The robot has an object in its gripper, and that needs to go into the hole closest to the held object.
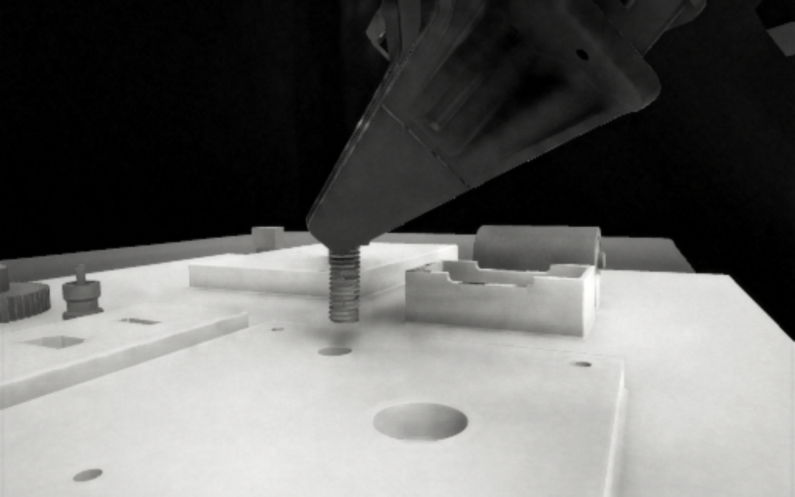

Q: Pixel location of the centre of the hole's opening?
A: x=334, y=350

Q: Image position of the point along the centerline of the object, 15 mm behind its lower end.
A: x=344, y=263

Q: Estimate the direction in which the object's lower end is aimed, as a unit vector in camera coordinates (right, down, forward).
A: [-0.03, 0.99, 0.12]

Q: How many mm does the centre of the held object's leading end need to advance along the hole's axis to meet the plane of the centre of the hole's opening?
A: 8.1 mm

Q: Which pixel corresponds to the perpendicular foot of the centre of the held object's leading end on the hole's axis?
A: x=334, y=320

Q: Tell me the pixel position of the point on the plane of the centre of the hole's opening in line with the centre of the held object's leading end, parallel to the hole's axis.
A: x=344, y=349

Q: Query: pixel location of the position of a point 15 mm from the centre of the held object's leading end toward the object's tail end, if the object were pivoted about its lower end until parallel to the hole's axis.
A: x=342, y=263

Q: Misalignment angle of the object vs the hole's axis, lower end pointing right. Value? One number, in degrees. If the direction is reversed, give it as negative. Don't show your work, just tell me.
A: -2
